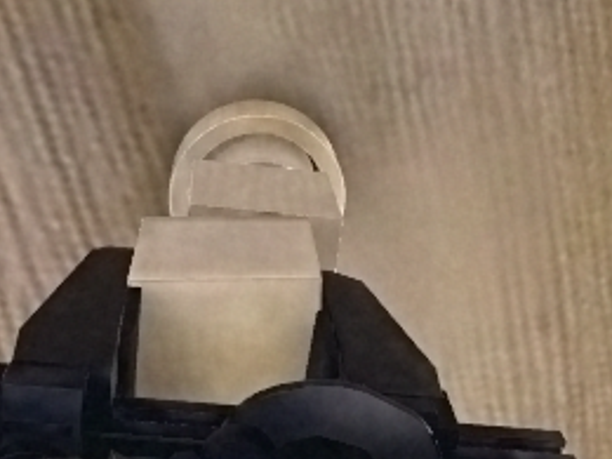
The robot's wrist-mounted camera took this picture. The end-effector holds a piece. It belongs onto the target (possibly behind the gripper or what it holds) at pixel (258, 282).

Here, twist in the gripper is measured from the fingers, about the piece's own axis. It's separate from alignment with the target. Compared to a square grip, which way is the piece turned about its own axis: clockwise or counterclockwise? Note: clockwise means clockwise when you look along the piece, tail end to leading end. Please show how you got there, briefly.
Across its leading end, its midline runs from (145, 288) to (307, 286)
Square in the fingers, that would run from (145, 280) to (307, 294)
So it's rolled about 6° counterclockwise
So: counterclockwise
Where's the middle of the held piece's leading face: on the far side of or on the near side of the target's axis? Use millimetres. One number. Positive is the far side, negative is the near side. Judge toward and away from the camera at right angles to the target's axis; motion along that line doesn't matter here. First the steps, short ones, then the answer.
Leading end at (227, 287), target at (258, 282)
Gap along the axis ≈ 2.3 mm
Pushed straight on, it lands at (226, 282)
Its miss has a component of 1.8 px to the near side
Scale that way ≈ 4.75 px/mm
Offset = 1.8 / 4.75 = 0.4 mm
So: -0.4
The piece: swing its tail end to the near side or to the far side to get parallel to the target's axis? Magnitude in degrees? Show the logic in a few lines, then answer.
If it were straight, the piece would be seen about 24° from end-on
It's seen about 24° from end-on
Its tail end leans 24 - 24 = 0°
So: 0 degrees
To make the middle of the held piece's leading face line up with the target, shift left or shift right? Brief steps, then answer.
Leading end at (227, 287), target at (258, 282)
Gap along the axis ≈ 2.3 mm
Pushed straight on, it lands at (226, 282)
Its miss has a component of 31.3 px left
Scale that way ≈ 5.19 px/mm
Offset = 31.3 / 5.19 = 6.0 mm
So: right
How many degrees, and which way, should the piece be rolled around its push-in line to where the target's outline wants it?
6° clockwise.
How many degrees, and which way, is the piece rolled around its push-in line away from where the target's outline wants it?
6° counterclockwise.
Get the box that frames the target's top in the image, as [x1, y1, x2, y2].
[174, 203, 344, 356]
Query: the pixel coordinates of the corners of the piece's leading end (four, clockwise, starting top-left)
(142, 215), (309, 214), (306, 355), (148, 357)
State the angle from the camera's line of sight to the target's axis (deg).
24 degrees
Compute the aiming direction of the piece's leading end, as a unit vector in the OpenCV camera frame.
[-0.06, -0.33, 0.94]
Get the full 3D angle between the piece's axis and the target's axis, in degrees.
1 degree
